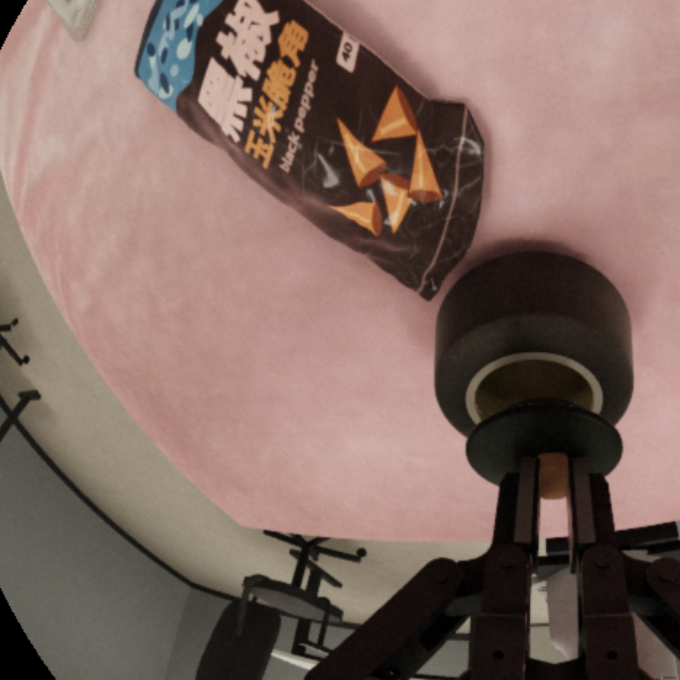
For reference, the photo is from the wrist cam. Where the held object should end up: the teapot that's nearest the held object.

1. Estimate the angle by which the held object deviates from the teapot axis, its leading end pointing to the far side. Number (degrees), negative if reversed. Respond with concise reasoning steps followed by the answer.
If it were straight, the held object would be seen about 50° from end-on
It's seen about 53° from end-on
Its back end leans 53 - 50 = 3° to the far side, so its leading end points to the near side
Final answer: -3

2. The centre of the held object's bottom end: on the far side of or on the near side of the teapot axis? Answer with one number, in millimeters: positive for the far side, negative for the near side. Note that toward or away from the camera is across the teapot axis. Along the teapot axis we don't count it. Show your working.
Leading end at (543, 430), teapot at (534, 405)
Gap along the axis ≈ 13.6 mm
Pushed straight in, it lands at (543, 406)
Its miss has a component of 1.2 px to the far side
Scale that way ≈ 1.61 px/mm
Offset = 1.2 / 1.61 = 0.7 mm
Final answer: 0.7

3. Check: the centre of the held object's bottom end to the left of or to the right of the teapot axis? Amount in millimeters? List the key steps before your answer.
Leading end at (543, 430), teapot at (534, 405)
Gap along the axis ≈ 13.6 mm
Pushed straight in, it lands at (543, 406)
Its miss has a component of 8.7 px right
Scale that way ≈ 2.37 px/mm
Offset = 8.7 / 2.37 = 3.7 mm
Final answer: 3.7 mm right
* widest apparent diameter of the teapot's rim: 119 px
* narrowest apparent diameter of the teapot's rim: 81 px
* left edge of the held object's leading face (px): (491, 431)
